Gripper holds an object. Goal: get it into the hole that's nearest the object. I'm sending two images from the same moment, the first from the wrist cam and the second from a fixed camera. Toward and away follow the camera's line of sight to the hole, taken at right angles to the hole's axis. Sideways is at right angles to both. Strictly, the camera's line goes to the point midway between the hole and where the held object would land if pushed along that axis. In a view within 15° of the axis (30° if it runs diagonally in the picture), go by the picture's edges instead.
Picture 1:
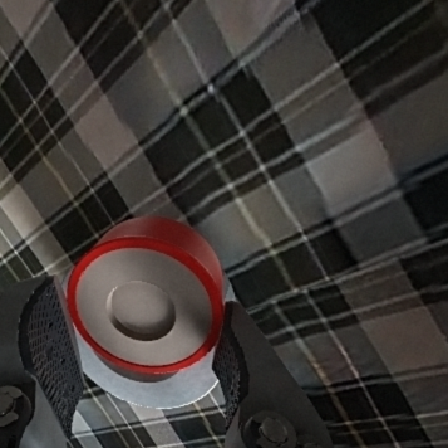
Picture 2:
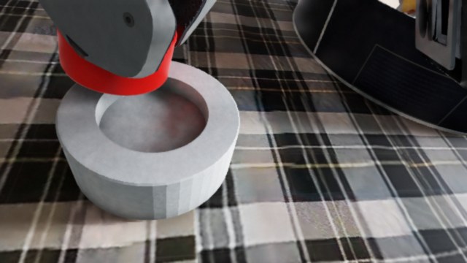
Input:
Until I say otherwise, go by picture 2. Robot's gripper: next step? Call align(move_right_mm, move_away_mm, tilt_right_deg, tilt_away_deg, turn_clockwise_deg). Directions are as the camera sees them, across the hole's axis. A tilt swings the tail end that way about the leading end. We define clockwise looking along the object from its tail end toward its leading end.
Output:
align(15.7, -29.6, -9, -3, 0)
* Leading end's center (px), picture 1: (153, 279)
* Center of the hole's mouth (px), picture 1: (132, 335)
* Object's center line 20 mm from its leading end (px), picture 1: (142, 306)
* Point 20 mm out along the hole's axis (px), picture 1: (113, 360)
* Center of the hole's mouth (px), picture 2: (154, 109)
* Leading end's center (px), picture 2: (117, 65)
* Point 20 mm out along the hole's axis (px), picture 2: (153, 76)
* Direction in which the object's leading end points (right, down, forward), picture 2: [-0.31, 0.70, 0.64]
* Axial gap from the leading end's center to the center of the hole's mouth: 4.4 mm
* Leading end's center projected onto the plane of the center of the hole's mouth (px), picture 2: (118, 72)
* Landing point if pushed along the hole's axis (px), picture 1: (157, 275)
